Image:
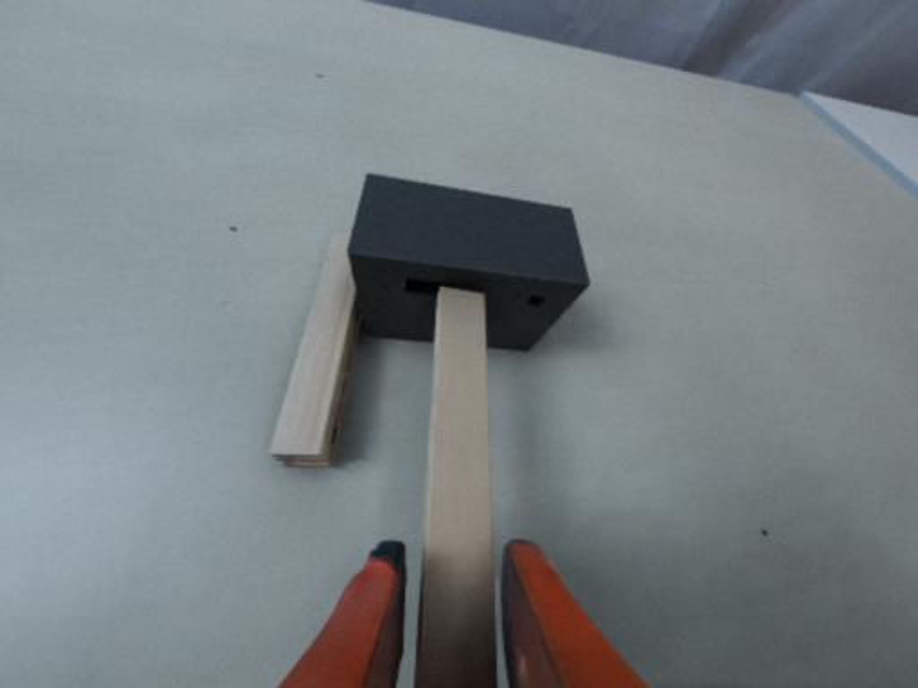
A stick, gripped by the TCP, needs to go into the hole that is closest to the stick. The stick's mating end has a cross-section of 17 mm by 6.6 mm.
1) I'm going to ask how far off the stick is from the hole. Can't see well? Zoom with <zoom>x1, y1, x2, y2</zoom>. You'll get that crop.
<zoom>330, 230, 580, 480</zoom>
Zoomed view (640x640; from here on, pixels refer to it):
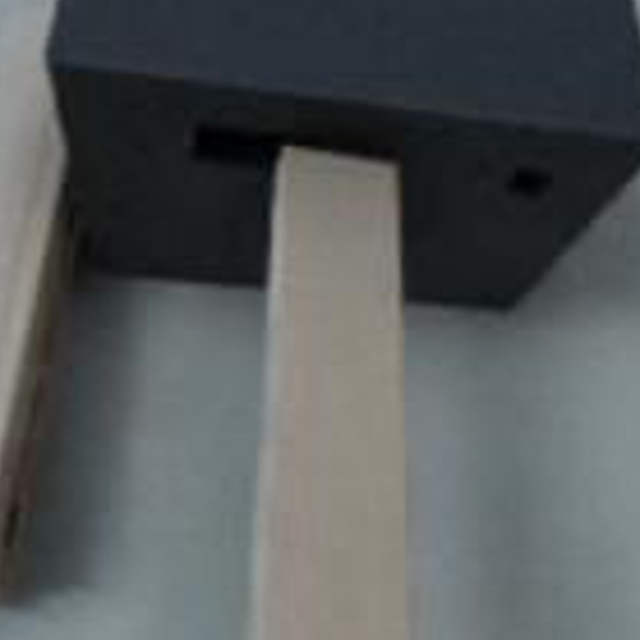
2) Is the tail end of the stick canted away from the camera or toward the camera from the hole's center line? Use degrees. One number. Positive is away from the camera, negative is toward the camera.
0
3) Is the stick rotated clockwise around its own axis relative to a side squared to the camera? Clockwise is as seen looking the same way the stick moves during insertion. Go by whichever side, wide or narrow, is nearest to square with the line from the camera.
Yes
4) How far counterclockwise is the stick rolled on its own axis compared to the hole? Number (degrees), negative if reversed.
-4
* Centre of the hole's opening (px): x=255, y=150
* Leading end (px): x=336, y=166
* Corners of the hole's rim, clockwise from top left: x=190, y=123, x=324, y=139, x=314, y=174, x=190, y=160
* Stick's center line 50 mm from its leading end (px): x=331, y=513
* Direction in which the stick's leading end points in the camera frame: [0.02, -0.89, 0.46]
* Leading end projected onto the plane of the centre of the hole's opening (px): x=336, y=152
